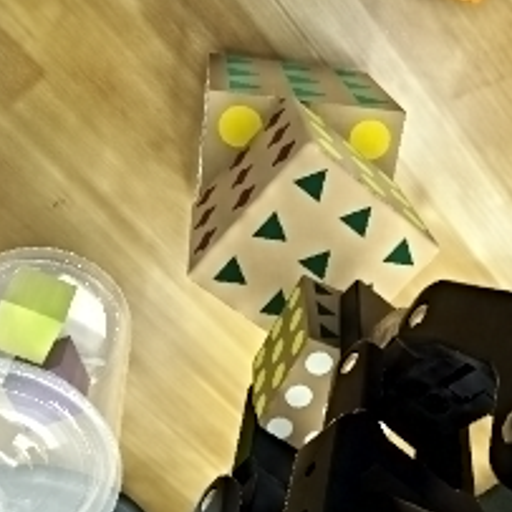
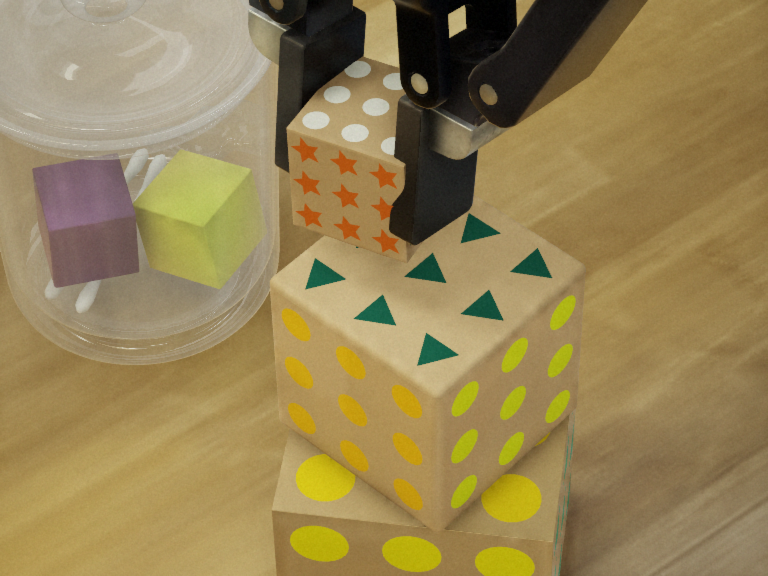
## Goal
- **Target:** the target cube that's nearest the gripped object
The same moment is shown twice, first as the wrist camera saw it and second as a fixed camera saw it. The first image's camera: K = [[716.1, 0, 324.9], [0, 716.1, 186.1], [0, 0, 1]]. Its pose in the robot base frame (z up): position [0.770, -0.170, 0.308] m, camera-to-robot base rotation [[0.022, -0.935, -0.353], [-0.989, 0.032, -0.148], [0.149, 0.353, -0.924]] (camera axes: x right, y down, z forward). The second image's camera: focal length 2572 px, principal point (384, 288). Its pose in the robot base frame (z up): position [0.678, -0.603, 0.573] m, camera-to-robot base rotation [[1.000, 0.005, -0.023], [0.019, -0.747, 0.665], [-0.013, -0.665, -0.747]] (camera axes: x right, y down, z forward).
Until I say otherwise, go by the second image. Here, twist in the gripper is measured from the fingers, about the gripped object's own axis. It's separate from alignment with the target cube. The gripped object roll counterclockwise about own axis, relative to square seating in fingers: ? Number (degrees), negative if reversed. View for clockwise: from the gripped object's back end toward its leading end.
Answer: 14
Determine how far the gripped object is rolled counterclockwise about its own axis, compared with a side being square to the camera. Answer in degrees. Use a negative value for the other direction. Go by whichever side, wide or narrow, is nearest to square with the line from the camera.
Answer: -29
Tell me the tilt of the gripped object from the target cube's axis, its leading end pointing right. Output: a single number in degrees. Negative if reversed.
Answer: 1
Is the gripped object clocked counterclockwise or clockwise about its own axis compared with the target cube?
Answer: counterclockwise
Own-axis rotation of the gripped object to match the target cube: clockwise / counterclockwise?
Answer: clockwise
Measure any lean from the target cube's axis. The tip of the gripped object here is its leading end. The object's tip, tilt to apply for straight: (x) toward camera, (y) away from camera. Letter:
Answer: y
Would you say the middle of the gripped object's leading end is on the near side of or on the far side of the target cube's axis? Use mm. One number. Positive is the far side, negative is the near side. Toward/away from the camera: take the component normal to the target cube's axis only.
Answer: 1
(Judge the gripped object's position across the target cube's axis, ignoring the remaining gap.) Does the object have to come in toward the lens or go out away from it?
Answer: in
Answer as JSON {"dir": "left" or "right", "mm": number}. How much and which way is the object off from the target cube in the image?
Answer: {"dir": "left", "mm": 11}
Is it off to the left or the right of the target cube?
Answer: left
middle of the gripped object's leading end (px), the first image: (326, 338)
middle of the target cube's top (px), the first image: (317, 264)
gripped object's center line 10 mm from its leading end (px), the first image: (329, 360)
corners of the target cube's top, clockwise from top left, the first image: (310, 139), (443, 250), (322, 373), (185, 278)
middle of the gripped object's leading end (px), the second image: (379, 205)
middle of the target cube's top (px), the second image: (428, 270)
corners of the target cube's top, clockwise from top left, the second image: (267, 277), (419, 156), (588, 263), (437, 395)
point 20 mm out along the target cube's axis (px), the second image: (428, 212)
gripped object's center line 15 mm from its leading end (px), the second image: (377, 156)
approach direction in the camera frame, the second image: [0.01, 0.67, 0.75]
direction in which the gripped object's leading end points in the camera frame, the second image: [0.03, 0.71, 0.70]
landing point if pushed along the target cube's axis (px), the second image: (380, 269)
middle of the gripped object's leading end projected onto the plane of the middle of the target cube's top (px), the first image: (315, 298)
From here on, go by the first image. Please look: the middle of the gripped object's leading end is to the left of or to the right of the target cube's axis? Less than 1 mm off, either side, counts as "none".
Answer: left
